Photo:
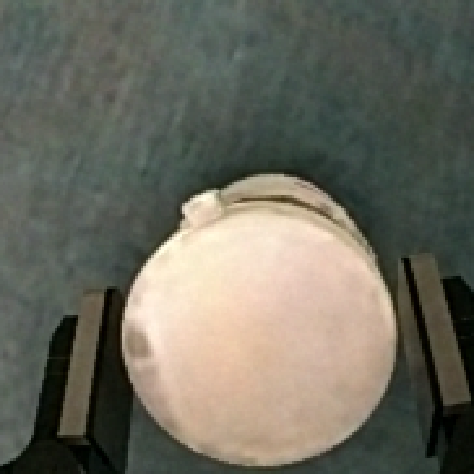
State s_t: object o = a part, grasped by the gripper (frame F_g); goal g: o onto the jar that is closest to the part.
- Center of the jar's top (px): [267, 302]
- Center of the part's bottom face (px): [261, 326]
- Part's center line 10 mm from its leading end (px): [259, 341]
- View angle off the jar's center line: 17°
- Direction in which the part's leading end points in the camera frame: [0.11, 0.04, 0.99]
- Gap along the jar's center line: 9.4 mm
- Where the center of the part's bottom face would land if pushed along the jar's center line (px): [262, 312]
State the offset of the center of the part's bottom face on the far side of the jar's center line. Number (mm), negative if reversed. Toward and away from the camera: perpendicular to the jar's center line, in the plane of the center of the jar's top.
2.5
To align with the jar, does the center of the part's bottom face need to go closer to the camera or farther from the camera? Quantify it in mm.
Closer, 2.5 mm
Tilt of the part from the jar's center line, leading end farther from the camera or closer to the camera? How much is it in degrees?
Farther, 2°
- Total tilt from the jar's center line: 2°
